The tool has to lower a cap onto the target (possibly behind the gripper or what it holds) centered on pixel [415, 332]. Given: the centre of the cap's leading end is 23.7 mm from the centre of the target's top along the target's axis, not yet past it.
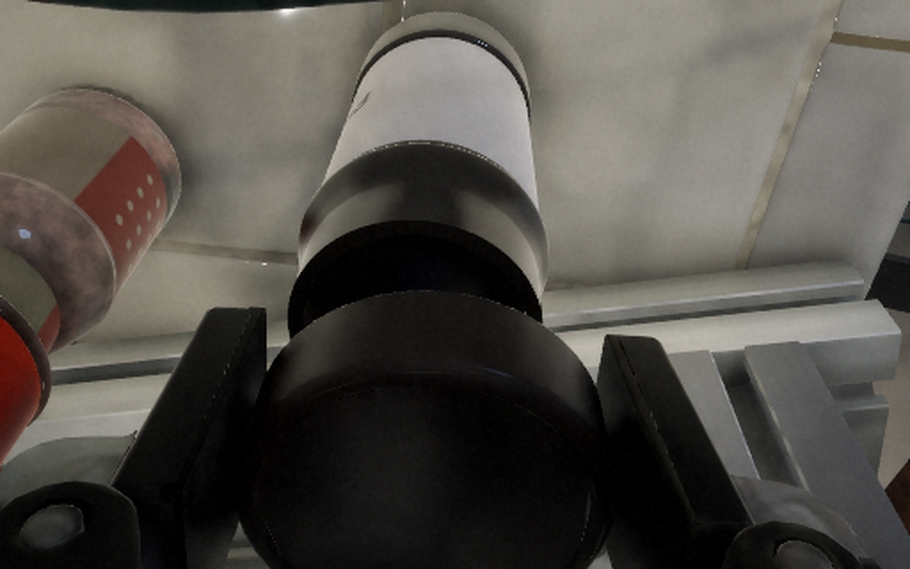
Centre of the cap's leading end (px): (429, 432)
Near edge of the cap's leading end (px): (443, 289)
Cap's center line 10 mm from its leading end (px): (426, 490)
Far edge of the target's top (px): (407, 427)
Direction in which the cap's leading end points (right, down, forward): [0.01, -0.54, 0.84]
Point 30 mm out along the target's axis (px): (399, 476)
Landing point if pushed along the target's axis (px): (437, 324)
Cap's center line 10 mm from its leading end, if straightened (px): (425, 491)
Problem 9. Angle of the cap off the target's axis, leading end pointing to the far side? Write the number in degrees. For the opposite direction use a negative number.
1
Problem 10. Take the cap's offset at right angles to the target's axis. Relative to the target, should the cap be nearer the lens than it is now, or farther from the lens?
Farther
